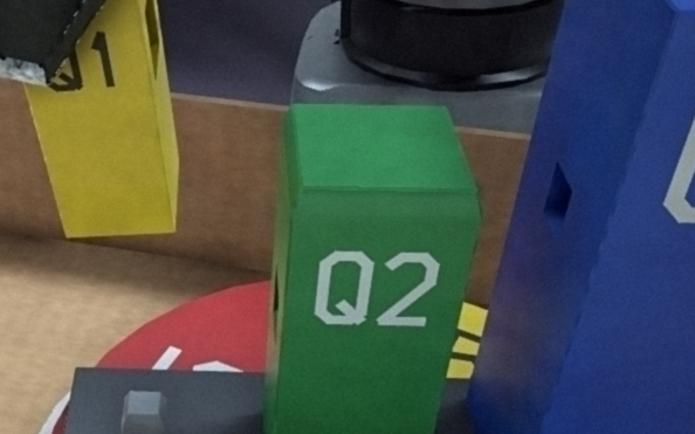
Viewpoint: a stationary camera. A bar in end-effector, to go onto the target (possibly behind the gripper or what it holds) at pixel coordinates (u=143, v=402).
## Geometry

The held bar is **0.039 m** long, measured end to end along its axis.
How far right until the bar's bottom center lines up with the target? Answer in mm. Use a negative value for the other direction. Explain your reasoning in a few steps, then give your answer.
Bottom at (124, 198), target at (143, 402)
Gap along the axis ≈ 35.7 mm
Pushed straight on, it lands at (133, 391)
Its miss has a component of 9.6 px left
Scale that way ≈ 6.54 px/mm
Offset = 9.6 / 6.54 = 1.5 mm
Answer: 1.5
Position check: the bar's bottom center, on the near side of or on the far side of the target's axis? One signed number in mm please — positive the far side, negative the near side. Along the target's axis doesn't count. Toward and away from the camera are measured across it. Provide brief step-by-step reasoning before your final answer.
Bottom at (124, 198), target at (143, 402)
Gap along the axis ≈ 35.7 mm
Pushed straight on, it lands at (133, 391)
Its miss has a component of 11.5 px to the far side
Scale that way ≈ 4.7 px/mm
Offset = 11.5 / 4.7 = 2.4 mm
Answer: 2.4
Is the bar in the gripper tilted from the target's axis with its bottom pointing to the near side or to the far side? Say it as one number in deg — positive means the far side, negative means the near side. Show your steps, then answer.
If it were straight, the bar would be seen about 56° from end-on
It's seen about 47° from end-on
Its top leans 56 - 47 = 9° to the near side, so its bottom points to the far side
Answer: 9
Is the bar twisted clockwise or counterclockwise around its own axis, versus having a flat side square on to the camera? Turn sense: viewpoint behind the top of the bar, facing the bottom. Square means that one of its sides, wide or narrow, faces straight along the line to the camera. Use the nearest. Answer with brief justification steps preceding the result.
Across its bottom, its midline runs from (72, 201) to (177, 195)
Square to the camera, that would run from (72, 209) to (176, 188)
So it's rolled about 12° clockwise
Answer: Clockwise
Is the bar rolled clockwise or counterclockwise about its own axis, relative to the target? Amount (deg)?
0°
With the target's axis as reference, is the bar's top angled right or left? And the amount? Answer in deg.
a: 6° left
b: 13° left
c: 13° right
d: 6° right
a
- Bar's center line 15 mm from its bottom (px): (106, 108)
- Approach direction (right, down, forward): [0.00, 0.79, 0.61]
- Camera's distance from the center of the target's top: 14.9 cm
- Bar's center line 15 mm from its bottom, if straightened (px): (119, 96)
